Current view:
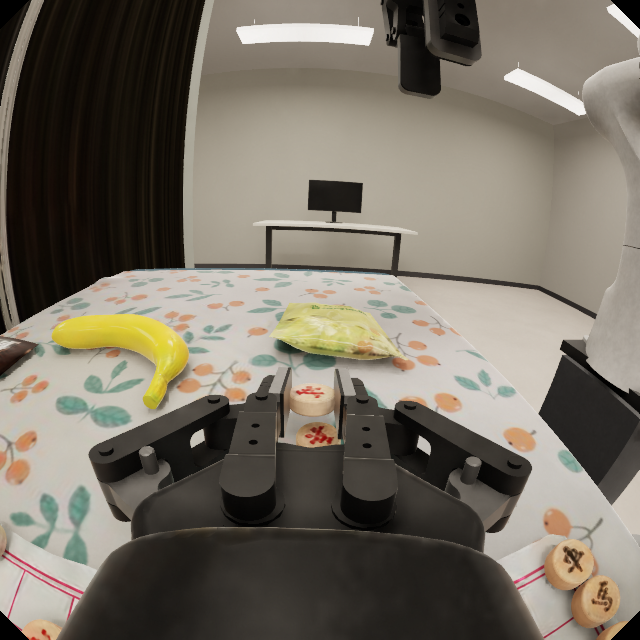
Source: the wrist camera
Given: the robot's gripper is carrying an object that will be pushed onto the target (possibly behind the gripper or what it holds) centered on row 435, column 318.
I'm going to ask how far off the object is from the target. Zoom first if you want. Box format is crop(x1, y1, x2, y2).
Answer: crop(260, 360, 370, 470)
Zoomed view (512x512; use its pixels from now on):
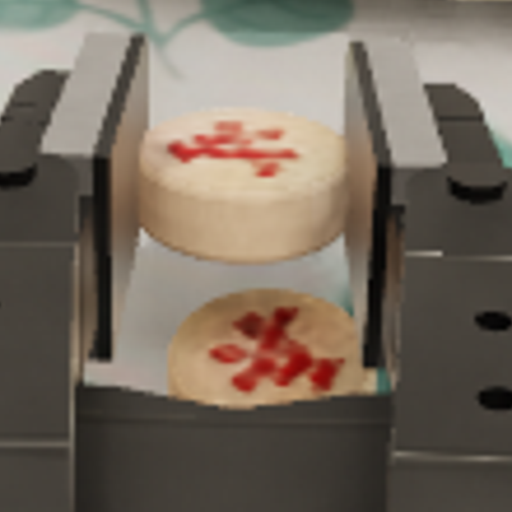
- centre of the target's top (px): [272, 349]
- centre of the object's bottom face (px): [242, 219]
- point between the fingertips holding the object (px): [245, 139]
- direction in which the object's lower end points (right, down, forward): [-0.03, 0.99, 0.16]
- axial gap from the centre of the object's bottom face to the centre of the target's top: 16 mm
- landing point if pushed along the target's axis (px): [238, 320]
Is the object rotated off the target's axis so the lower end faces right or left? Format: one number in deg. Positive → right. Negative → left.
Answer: 1
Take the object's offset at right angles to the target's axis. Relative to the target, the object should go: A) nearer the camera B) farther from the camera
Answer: A
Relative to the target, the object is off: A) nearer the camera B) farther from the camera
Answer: B
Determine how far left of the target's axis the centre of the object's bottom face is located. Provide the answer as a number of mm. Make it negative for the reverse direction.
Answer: 4
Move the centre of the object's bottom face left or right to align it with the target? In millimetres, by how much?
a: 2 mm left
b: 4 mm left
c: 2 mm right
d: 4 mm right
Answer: d
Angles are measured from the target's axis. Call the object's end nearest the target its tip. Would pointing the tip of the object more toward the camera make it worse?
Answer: Yes
